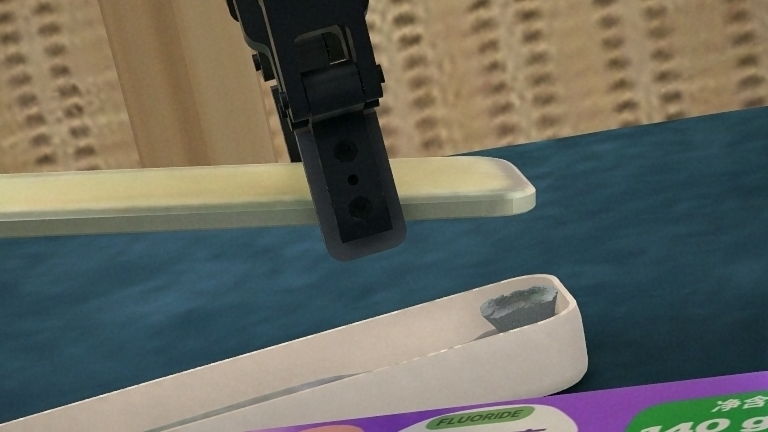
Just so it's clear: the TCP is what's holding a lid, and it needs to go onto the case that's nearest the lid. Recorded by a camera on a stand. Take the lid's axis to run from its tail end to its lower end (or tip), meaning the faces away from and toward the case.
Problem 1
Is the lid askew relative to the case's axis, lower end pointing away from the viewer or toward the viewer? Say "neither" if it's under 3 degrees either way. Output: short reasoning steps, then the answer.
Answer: If it were straight, the lid would be seen about 76° from end-on
It's seen about 77° from end-on
Its tail end leans 77 - 76 = 1° away from the viewer, so its lower end points toward the viewer
=> neither
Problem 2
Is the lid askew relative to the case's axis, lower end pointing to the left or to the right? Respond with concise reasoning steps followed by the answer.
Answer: Lower end at (169, 208)
10 mm back along its center line: (168, 173)
If it were straight, that would be at (159, 174)
The difference has a component of 8.7 px to the right
At about 3.66 px/mm, that's 8.7 / 3.66 = 2.4 mm
Its tail end leans asin(2.4 / 10) = 14° that way, so its lower end points to the left
=> Left
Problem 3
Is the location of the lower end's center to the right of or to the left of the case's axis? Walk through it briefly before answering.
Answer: Lower end at (169, 208), case at (232, 384)
Gap along the axis ≈ 52.9 mm
Pushed straight on, it lands at (218, 385)
Its miss has a component of 13.8 px to the left
Scale that way ≈ 3.6 px/mm
Offset = 13.8 / 3.6 = 3.8 mm
=> Left
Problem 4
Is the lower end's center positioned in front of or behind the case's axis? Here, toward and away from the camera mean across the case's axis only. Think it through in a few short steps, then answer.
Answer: Lower end at (169, 208), case at (232, 384)
Gap along the axis ≈ 52.9 mm
Pushed straight on, it lands at (218, 385)
Its miss has a component of 2.5 px away from the viewer
Scale that way ≈ 1.07 px/mm
Offset = 2.5 / 1.07 = 2.3 mm
=> Behind
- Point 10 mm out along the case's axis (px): (223, 351)
